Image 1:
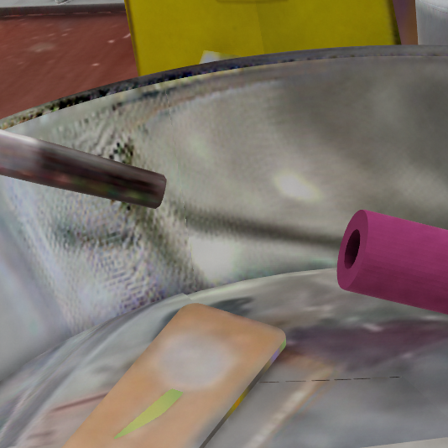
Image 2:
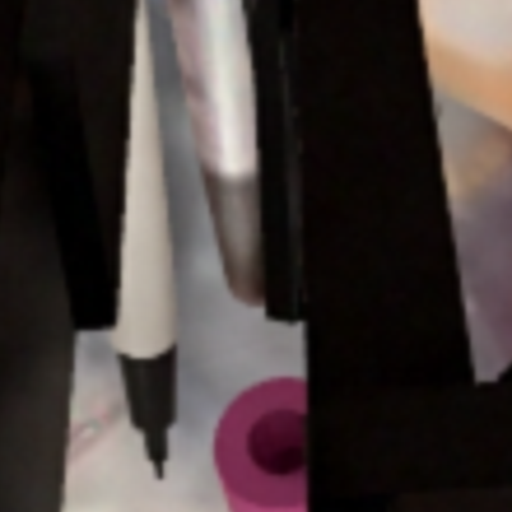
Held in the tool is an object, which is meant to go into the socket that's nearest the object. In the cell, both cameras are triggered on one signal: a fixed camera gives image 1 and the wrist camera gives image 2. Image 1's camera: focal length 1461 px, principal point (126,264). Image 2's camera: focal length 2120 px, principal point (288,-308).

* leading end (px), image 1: (162,192)
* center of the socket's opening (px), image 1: (352,249)
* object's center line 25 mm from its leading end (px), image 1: (42,162)
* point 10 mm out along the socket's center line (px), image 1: (306,238)
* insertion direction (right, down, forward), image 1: [0.96, 0.22, 0.16]
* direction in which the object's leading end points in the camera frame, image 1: [0.97, 0.23, 0.11]
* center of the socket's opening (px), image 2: (281,441)
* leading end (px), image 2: (259,280)
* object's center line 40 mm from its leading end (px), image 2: (227,59)
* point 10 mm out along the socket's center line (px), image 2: (271,403)
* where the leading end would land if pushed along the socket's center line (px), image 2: (302,450)
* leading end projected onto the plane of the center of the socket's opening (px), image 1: (352,238)

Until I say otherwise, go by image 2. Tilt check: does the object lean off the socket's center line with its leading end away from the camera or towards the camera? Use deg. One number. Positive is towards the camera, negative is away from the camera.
0

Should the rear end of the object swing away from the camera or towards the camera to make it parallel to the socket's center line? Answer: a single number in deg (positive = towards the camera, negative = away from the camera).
0

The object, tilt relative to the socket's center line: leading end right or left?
left

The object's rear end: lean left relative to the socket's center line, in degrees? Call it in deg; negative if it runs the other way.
-3

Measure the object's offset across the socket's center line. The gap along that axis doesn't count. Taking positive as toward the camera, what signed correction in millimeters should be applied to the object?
-1.8 mm

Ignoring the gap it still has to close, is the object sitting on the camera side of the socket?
Yes
